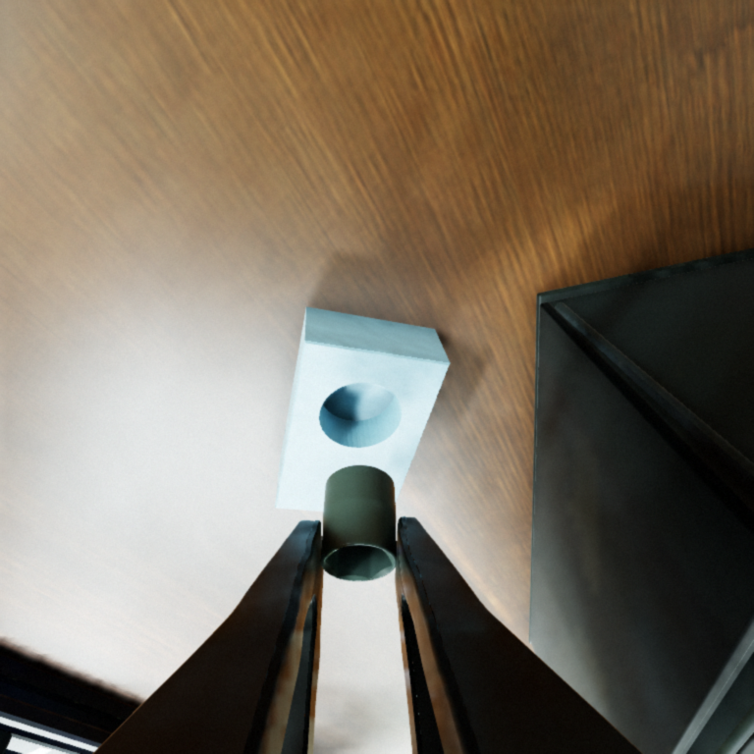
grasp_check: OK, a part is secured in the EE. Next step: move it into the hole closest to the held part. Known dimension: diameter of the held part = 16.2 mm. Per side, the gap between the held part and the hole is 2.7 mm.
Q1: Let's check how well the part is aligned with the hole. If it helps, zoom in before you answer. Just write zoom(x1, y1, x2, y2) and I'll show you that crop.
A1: zoom(210, 310, 530, 630)
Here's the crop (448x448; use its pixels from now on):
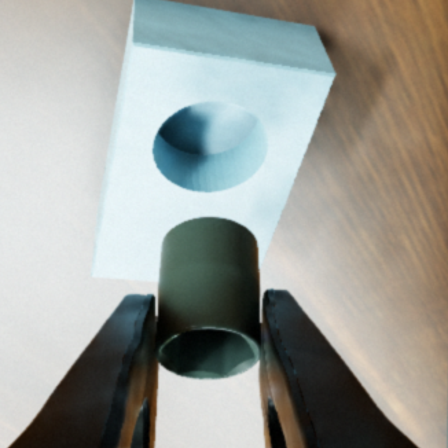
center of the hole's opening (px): (211, 149)
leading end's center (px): (209, 245)
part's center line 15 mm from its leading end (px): (208, 328)
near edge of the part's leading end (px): (205, 214)
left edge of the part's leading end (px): (161, 248)
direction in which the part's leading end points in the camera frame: [-0.02, -0.64, 0.77]
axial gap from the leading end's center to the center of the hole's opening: 17.8 mm
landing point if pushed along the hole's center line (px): (202, 174)
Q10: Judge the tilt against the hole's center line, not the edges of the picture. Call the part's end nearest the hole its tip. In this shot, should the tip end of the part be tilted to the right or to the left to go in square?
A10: It should be tilted to the left.
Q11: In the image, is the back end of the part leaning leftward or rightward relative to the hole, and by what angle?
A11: Leftward, 5°
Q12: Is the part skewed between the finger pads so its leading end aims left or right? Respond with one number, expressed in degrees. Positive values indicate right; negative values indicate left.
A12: 2
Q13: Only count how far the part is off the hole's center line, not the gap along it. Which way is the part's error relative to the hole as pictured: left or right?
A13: Left
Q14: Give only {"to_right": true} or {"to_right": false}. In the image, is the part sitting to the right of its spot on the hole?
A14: {"to_right": false}
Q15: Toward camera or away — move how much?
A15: 6.0 mm toward the camera.
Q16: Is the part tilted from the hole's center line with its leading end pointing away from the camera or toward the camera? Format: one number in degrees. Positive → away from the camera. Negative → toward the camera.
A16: -5
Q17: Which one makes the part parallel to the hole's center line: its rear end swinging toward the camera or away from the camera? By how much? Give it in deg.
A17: toward, 5°
